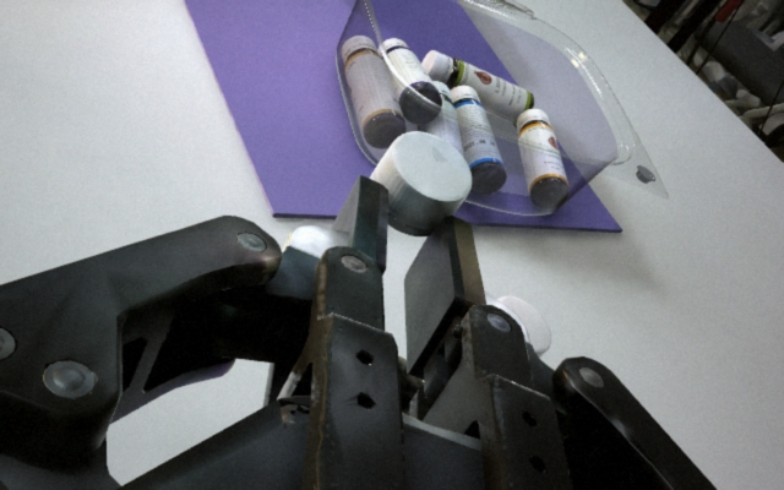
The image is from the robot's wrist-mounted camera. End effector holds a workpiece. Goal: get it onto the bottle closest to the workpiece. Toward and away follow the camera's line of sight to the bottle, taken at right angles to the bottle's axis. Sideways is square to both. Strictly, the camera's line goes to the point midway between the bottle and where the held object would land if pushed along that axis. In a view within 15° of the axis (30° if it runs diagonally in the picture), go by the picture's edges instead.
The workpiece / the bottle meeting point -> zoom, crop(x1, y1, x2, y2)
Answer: crop(130, 90, 490, 450)
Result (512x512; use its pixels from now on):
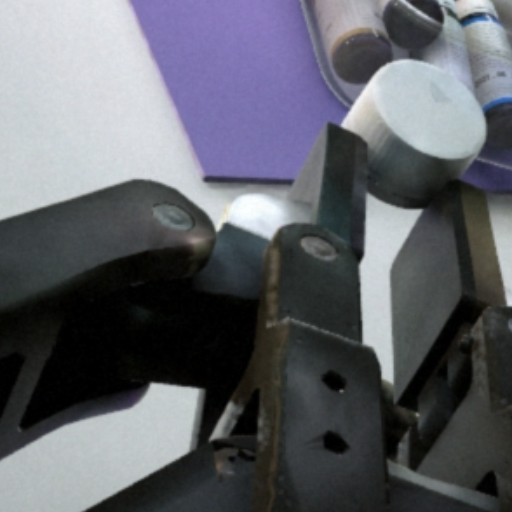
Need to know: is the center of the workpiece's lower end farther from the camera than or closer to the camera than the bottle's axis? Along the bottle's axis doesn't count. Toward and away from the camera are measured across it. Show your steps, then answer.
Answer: Bottom at [394, 158], bottle at [381, 412]
Gap along the axis ≈ 38.8 mm
Pushed straight on, it lands at [296, 296]
Its miss has a component of 37.3 px farther from the camera
Scale that way ≈ 3.68 px/mm
Offset = 37.3 / 3.68 = 10.1 mm
So: Farther
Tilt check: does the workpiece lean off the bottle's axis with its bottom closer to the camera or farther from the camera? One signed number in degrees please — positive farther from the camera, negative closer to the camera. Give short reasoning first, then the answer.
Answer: If it were straight, the workpiece would be seen about 57° from end-on
It's seen about 47° from end-on
Its rear end leans 57 - 47 = 10° closer to the camera, so its bottom points farther from the camera
So: 10
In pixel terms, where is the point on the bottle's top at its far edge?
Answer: [398, 387]
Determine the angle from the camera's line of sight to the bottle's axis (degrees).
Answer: 46°
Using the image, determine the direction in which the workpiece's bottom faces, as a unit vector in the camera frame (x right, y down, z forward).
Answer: [-0.42, 0.56, 0.72]
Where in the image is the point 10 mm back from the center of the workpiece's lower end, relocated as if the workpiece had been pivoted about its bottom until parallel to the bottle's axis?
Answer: [424, 117]
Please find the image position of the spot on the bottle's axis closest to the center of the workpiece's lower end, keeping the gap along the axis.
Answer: [496, 282]
